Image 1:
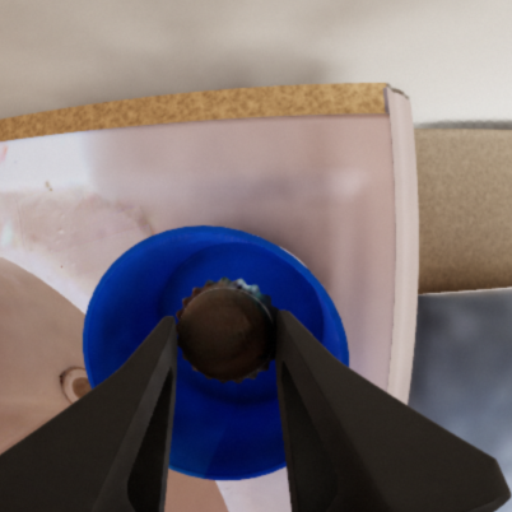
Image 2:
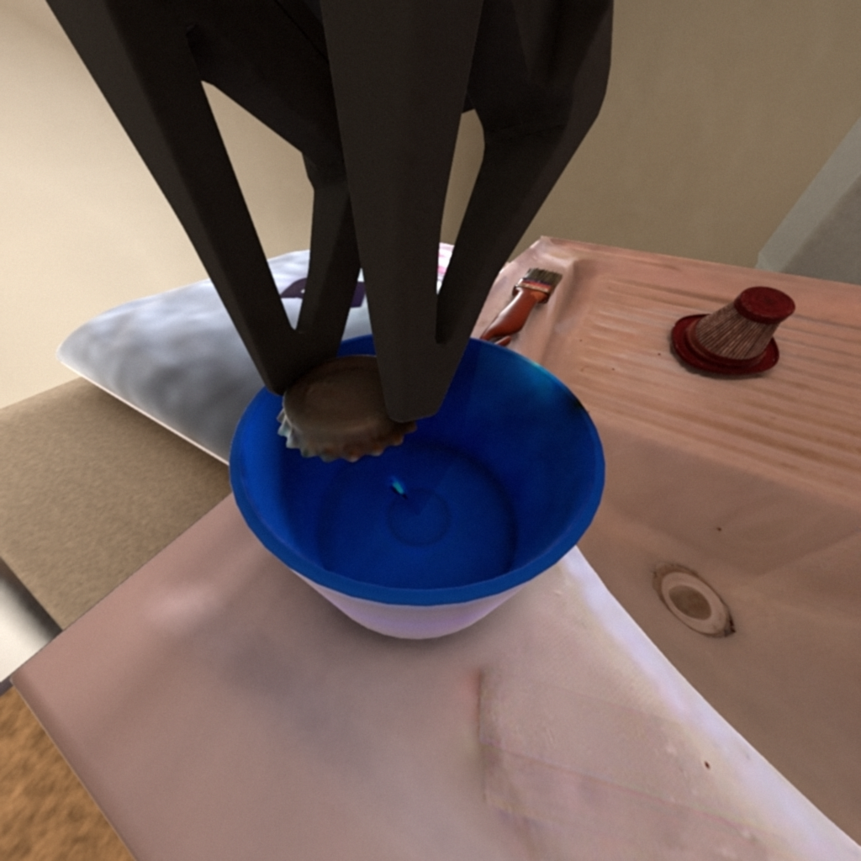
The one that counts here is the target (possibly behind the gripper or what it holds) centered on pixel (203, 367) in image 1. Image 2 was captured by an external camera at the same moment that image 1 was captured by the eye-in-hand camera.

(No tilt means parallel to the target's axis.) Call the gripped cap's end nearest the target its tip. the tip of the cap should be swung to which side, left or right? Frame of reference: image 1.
right
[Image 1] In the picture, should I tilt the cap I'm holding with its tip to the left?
No
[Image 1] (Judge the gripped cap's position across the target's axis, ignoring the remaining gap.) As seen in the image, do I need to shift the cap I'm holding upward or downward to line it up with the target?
downward
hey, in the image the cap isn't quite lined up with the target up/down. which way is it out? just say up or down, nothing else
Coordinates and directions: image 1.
up
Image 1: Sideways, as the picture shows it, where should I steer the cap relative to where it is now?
Further left
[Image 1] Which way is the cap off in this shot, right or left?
It's off to the right.
